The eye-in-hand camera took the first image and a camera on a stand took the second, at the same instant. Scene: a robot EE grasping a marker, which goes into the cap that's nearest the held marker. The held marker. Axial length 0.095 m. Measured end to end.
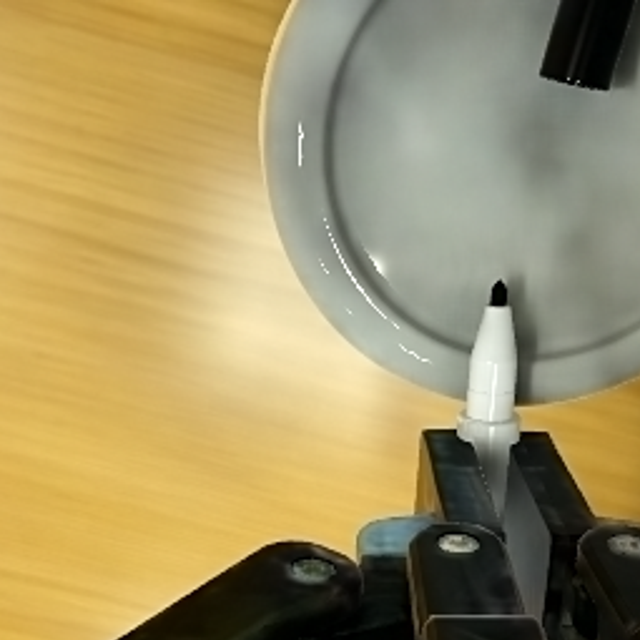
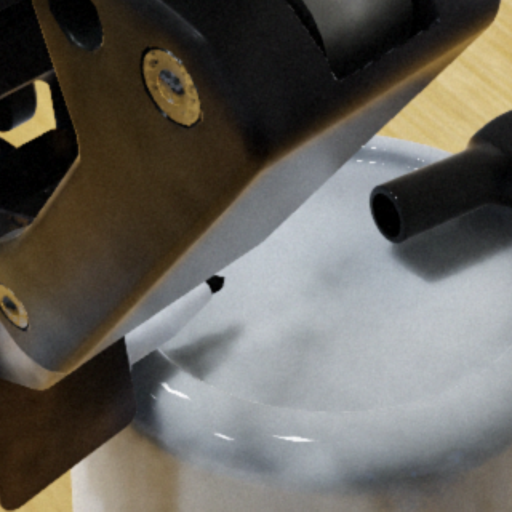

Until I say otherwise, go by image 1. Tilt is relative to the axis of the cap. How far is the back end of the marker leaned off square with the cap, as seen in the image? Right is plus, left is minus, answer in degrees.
11.4°
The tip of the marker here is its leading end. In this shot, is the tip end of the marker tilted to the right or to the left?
It's tilted to the left.
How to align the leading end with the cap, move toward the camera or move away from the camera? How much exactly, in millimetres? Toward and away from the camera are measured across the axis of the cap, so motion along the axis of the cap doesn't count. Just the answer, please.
0 mm
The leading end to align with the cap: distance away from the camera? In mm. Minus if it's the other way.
0
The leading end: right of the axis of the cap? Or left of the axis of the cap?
left
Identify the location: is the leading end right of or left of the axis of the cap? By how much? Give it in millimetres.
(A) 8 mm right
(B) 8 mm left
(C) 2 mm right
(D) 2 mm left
D
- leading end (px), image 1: (500, 278)
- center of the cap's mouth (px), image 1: (573, 84)
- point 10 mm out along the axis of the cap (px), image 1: (551, 158)
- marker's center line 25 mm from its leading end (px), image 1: (487, 438)
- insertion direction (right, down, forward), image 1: [0.21, -0.90, -0.37]
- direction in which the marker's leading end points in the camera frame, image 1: [0.01, -0.93, -0.37]
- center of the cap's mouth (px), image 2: (386, 215)
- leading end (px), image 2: (225, 277)
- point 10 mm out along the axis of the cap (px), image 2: (334, 237)
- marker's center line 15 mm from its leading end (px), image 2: (144, 326)
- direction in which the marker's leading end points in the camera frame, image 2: [0.61, -0.38, 0.69]
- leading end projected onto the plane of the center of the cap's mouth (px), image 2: (378, 213)
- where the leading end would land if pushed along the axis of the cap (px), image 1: (556, 80)
